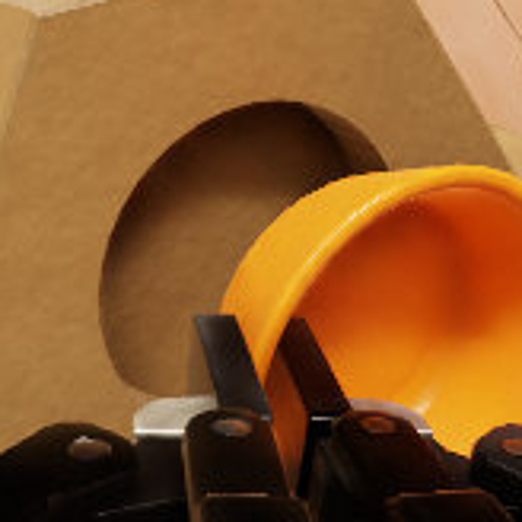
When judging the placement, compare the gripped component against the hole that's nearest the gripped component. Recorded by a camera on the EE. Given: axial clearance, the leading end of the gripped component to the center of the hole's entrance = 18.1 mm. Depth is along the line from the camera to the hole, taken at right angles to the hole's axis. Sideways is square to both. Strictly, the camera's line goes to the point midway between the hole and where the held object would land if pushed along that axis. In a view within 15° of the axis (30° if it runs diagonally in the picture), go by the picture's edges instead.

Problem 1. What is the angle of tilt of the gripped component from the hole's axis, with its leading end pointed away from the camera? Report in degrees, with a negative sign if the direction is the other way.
-1
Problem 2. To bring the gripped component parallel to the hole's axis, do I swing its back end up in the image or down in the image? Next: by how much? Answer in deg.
up, 1°
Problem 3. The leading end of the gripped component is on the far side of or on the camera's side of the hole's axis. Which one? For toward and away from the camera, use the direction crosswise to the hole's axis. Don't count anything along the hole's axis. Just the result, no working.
far side
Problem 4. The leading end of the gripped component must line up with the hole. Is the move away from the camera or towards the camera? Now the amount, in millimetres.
towards, 9.1 mm
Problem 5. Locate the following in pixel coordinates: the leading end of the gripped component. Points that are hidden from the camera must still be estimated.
x=342, y=320
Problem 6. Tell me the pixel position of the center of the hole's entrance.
x=263, y=274
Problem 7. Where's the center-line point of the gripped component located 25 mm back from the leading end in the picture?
x=420, y=372
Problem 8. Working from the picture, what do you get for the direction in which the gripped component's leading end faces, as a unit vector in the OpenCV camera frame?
[-0.40, -0.32, 0.86]
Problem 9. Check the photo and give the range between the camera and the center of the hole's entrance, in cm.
20.8 cm
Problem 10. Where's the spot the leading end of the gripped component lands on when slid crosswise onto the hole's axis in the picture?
x=310, y=305
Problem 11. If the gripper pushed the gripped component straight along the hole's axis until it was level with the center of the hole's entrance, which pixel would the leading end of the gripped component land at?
x=294, y=289
